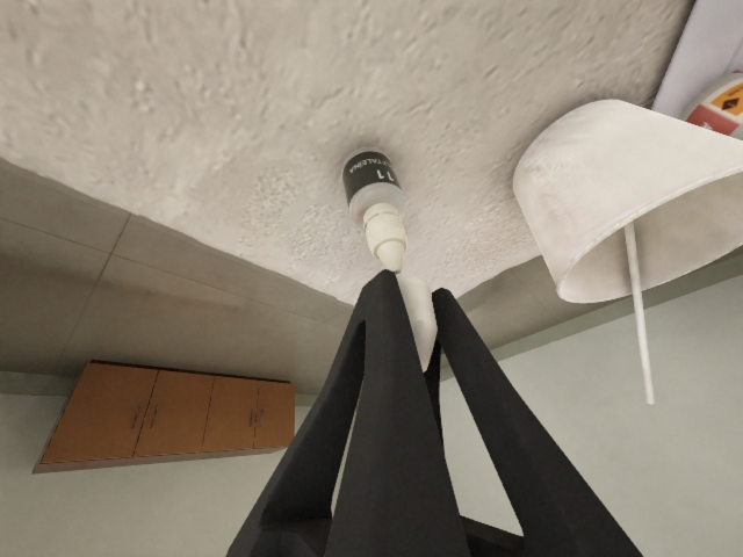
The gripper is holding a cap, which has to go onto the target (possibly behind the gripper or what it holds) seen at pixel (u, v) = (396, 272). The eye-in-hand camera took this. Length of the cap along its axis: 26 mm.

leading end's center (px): (400, 291)
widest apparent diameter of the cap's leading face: 60 px
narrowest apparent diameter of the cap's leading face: 31 px
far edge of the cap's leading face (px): (404, 305)
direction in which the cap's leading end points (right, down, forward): [-0.05, -0.82, 0.56]
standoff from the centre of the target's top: 4.0 mm
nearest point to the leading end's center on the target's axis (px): (399, 282)
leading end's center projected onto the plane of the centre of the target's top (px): (397, 281)
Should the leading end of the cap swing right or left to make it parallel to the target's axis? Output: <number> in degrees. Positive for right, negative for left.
-6
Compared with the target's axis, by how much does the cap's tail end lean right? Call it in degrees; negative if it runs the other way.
-6
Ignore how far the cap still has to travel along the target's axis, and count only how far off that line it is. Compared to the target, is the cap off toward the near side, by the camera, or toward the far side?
Toward the far side, 5.4 mm.
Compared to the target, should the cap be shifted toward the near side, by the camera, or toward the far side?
Toward the near side, 5.4 mm.
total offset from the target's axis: 5.4 mm
